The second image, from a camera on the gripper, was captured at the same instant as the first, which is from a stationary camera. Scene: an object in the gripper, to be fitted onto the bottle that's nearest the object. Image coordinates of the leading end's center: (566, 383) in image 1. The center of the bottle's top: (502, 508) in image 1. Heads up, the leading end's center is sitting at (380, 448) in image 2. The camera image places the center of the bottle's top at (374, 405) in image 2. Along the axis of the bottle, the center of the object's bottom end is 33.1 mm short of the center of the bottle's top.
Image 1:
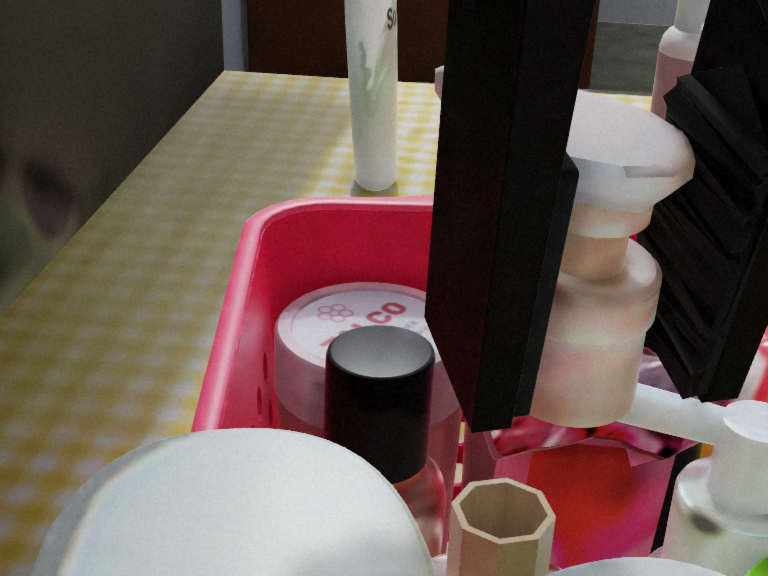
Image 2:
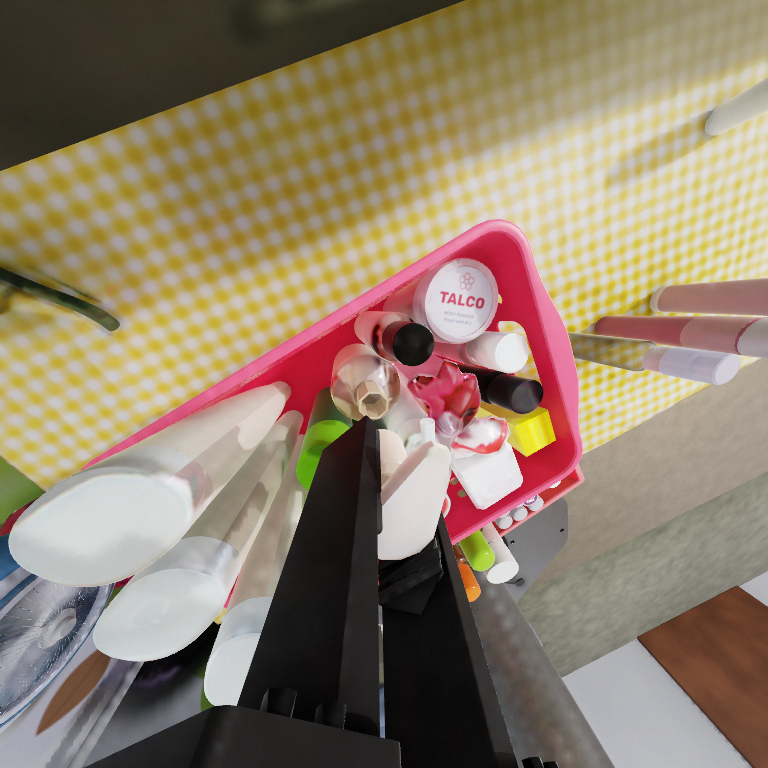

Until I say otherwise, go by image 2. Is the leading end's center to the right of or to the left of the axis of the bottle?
Left

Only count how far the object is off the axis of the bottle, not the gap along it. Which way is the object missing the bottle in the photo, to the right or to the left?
It's missing it to the left.

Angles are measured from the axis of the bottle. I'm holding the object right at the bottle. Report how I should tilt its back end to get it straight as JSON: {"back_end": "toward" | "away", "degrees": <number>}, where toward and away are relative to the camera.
{"back_end": "toward", "degrees": 3.1}

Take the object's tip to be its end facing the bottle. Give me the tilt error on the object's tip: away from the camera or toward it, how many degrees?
Toward the camera, 3.1°

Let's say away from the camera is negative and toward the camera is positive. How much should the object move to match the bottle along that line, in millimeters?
+9 mm

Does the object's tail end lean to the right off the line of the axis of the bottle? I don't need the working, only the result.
No
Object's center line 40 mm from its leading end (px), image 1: (606, 178)
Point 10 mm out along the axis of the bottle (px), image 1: (507, 467)
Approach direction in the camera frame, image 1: [-0.03, 0.88, 0.47]
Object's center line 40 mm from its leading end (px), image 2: (392, 520)
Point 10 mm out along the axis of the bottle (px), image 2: (376, 412)
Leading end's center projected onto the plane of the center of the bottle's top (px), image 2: (371, 419)
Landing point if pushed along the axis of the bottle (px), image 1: (547, 531)

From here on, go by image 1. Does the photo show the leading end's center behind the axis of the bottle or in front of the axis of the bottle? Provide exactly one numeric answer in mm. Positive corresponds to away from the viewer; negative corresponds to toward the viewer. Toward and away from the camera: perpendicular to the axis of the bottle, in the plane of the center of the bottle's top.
-5
